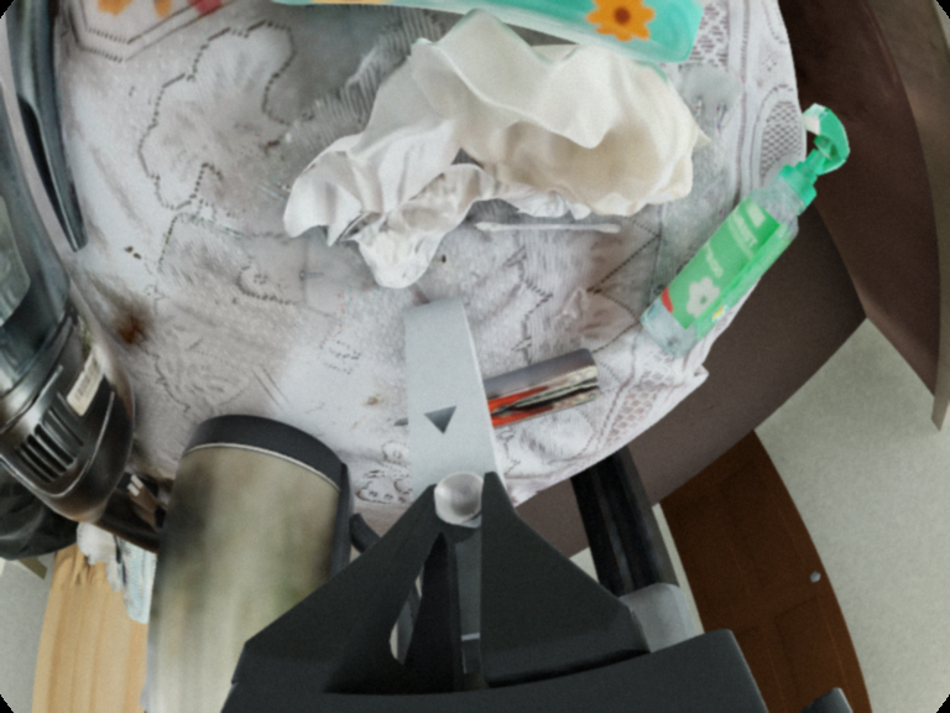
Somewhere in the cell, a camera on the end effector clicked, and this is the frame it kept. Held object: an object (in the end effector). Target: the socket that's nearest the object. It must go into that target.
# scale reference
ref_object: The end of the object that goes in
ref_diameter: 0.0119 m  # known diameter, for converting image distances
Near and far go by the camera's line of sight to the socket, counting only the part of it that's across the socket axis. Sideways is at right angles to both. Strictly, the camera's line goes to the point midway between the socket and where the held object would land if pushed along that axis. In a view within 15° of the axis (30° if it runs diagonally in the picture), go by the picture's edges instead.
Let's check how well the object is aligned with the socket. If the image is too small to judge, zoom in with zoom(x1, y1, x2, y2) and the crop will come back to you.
zoom(380, 430, 560, 610)
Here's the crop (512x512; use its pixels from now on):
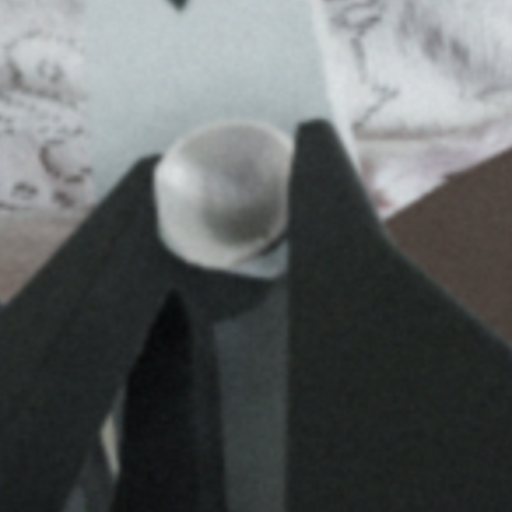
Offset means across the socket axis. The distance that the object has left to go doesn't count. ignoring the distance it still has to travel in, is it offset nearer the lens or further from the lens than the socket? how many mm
nearer the lens, 4 mm
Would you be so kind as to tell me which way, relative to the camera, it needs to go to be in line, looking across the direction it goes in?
Away from the camera
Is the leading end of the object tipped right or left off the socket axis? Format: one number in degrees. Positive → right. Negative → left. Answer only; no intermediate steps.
1
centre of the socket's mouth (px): (212, 256)
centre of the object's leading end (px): (270, 254)
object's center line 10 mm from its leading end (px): (250, 222)
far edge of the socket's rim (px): (180, 203)
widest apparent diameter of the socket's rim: 143 px
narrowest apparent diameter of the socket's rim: 126 px
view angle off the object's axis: 23°
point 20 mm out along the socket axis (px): (160, 180)
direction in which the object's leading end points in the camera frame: [0.21, 0.67, 0.71]
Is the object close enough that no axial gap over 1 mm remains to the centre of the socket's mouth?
yes
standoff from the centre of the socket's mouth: 1 mm
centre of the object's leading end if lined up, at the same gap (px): (210, 254)
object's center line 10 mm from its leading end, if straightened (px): (250, 218)
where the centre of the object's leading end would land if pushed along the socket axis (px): (271, 256)
